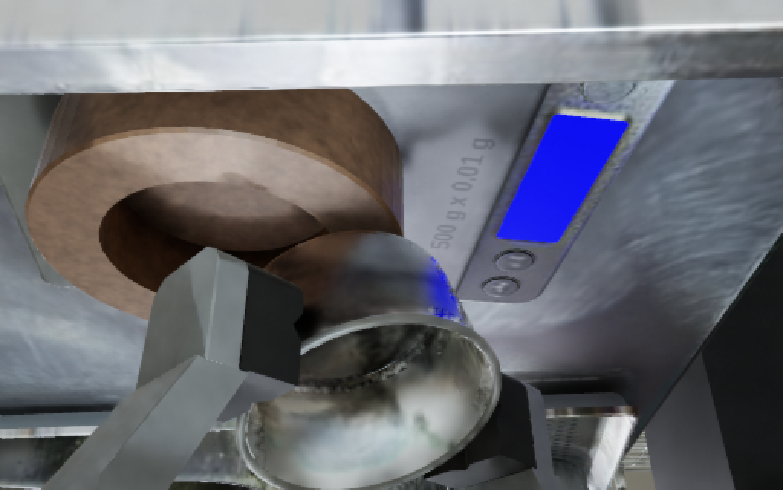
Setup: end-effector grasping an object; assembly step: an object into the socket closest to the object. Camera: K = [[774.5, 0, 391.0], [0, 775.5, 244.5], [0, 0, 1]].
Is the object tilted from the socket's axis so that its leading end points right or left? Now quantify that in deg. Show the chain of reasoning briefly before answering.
Leading end at (342,311)
20 mm back along its center line: (368,397)
If it were straight, that would be at (338,418)
The difference has a component of 25.4 px right
At about 6.11 px/mm, that's 25.4 / 6.11 = 4.2 mm
Its tail end leans asin(4.2 / 20) = 12° that way, so its leading end points left
Final answer: Left, 12°
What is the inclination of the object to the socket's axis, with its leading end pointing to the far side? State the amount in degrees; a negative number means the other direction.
18
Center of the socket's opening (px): (221,253)
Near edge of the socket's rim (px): (218,182)
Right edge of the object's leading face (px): (443,304)
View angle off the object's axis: 46°
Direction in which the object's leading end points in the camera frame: [-0.26, -0.63, 0.74]
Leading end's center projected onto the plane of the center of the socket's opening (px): (344,261)
